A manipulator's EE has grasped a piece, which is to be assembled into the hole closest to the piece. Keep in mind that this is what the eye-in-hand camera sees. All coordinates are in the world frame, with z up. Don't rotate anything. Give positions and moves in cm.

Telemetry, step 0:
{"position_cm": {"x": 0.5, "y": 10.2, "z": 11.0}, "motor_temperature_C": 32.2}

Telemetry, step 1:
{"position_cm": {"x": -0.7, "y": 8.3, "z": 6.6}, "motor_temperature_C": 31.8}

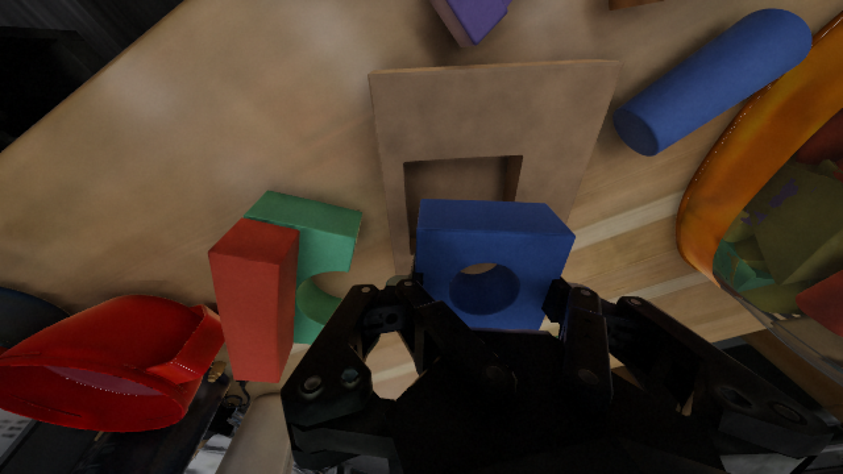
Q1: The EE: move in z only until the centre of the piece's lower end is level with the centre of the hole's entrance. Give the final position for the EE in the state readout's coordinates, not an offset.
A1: {"x": -0.7, "y": 8.3, "z": 4.0}
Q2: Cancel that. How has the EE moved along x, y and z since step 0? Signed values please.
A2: {"x": -1.2, "y": -1.9, "z": -4.4}
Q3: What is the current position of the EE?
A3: {"x": -0.7, "y": 8.3, "z": 6.6}
